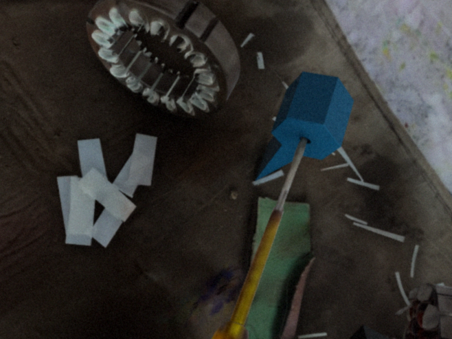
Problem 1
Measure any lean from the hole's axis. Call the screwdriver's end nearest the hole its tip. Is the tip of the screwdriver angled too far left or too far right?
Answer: Too far right
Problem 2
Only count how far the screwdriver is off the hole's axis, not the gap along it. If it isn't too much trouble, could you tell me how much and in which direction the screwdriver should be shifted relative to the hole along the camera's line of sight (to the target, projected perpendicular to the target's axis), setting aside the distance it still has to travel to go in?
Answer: 6 mm away from the camera
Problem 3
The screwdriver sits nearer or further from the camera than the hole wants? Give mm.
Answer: Nearer, 6 mm.
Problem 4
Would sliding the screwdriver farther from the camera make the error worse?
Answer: No
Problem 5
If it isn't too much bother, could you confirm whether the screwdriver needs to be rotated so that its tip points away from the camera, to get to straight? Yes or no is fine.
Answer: No
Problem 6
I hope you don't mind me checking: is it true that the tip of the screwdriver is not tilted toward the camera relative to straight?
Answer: Yes
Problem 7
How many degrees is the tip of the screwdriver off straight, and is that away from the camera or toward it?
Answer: 5°, away from the camera
